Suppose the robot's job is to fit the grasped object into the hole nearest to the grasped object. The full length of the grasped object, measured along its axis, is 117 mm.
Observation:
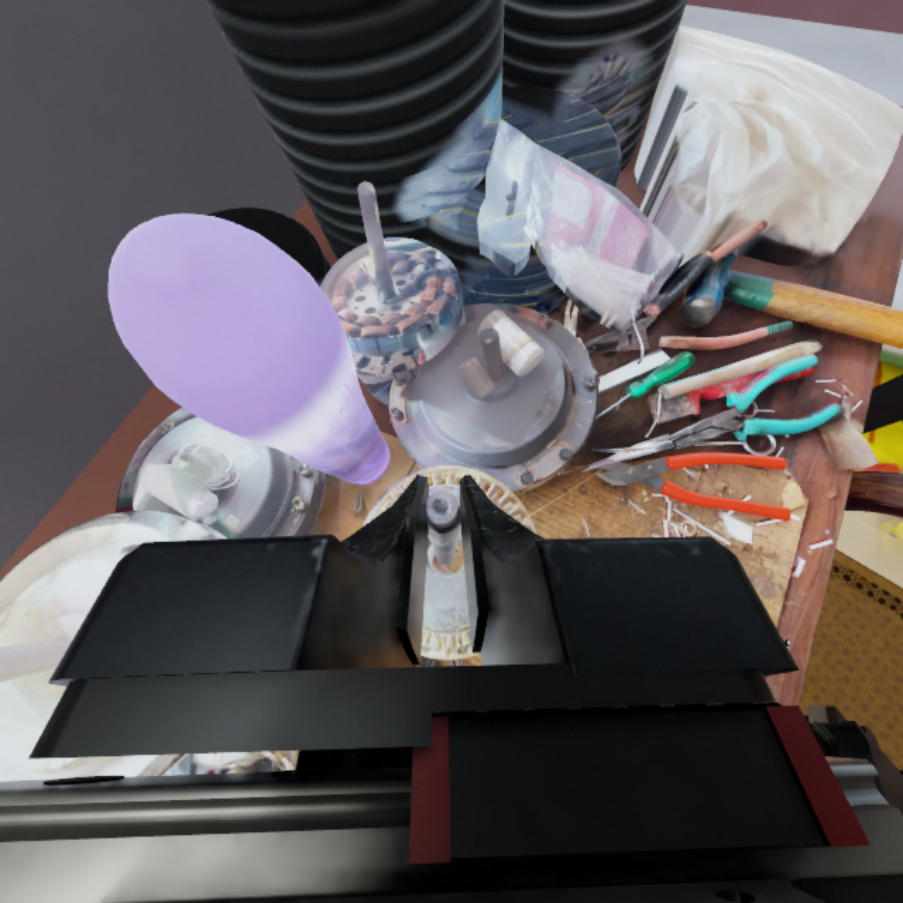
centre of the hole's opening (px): (446, 555)
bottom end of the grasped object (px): (445, 554)
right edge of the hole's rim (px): (466, 554)
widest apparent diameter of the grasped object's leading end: 21 px
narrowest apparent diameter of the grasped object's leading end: 21 px
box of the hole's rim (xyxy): [426, 534, 466, 576]
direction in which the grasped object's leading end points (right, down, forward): [0.00, 0.42, 0.91]
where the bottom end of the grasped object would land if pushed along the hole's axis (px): (446, 554)

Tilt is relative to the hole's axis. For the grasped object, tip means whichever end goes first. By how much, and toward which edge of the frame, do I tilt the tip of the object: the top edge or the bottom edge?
7° toward the top edge

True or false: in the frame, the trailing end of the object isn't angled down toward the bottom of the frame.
True

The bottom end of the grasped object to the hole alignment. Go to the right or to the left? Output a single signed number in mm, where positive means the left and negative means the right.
0.0

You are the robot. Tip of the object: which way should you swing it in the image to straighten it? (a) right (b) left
a

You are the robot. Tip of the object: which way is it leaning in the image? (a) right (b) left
b
